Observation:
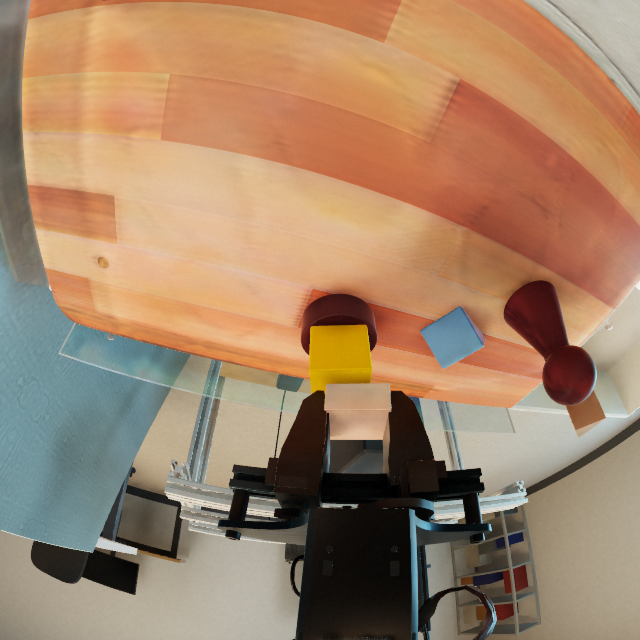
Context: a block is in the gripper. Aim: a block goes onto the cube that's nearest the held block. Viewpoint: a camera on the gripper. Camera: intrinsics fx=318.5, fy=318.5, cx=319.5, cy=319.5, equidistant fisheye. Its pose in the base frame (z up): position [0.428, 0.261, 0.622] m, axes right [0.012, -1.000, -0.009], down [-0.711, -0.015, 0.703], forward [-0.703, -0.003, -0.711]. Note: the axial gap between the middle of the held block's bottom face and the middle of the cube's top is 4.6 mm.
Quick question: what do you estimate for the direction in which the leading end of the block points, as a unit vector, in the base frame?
[-0.04, -0.07, -1.00]
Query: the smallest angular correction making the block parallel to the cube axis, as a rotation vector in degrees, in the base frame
[4, -3, 0]
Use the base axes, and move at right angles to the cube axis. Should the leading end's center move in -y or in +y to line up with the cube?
+y
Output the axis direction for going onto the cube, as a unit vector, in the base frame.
[0.00, 0.00, -1.00]
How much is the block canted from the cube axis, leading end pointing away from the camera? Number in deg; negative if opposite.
3
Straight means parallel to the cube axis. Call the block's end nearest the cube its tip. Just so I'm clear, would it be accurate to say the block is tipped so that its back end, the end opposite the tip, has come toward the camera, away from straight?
Yes
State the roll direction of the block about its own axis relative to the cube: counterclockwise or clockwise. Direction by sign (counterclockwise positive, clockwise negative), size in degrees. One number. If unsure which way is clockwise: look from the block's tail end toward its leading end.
3
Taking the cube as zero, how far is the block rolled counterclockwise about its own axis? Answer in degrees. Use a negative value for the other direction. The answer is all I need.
3
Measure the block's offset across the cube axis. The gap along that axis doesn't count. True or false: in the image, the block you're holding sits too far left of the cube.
False
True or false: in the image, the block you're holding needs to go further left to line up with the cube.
True
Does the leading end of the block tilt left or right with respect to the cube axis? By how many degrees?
4 deg right
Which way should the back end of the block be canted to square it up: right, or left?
It should be canted right.
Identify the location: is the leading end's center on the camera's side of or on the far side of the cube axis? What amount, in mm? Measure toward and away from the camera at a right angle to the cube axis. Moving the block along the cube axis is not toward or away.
5.0 mm to the far side
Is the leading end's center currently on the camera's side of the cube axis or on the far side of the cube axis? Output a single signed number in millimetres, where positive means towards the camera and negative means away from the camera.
-5.0
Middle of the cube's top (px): [340, 387]
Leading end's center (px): [357, 400]
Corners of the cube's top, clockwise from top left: [308, 370], [373, 369], [368, 402], [312, 403]
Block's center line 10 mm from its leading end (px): [357, 418]
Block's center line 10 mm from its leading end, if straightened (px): [359, 419]
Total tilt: 5 deg
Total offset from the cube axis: 9.3 mm
